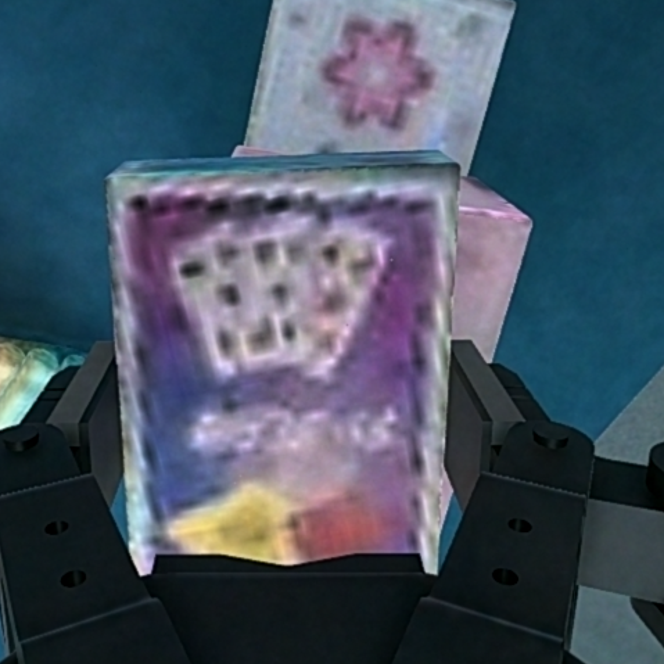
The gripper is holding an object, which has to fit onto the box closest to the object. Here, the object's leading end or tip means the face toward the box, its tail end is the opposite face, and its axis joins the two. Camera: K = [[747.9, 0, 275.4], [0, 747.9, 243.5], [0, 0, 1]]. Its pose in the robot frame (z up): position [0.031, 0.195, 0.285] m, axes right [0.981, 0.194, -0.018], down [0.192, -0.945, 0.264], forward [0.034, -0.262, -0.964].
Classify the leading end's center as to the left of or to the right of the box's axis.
Left

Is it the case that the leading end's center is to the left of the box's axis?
Yes

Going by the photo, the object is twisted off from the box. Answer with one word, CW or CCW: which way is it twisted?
CCW

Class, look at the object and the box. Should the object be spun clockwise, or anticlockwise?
clockwise

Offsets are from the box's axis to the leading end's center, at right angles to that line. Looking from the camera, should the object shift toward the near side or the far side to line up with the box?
Far side

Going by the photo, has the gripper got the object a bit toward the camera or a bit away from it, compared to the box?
A bit toward the camera, 10.0 mm.

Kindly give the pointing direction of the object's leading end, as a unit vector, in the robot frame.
[-0.01, -0.02, -1.00]

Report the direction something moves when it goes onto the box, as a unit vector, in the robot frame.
[0.00, 0.00, -1.00]

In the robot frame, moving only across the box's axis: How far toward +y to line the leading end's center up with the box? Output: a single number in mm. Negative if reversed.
-8.0

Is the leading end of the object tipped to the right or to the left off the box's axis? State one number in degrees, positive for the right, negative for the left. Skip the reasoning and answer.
-0.9
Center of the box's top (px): (319, 410)
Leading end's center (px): (282, 374)
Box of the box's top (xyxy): [132, 156, 536, 624]
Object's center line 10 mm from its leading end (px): (282, 396)
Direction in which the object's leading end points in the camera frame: [0.00, -0.25, 0.97]
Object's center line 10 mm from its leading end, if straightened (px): (281, 396)
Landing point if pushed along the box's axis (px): (282, 368)
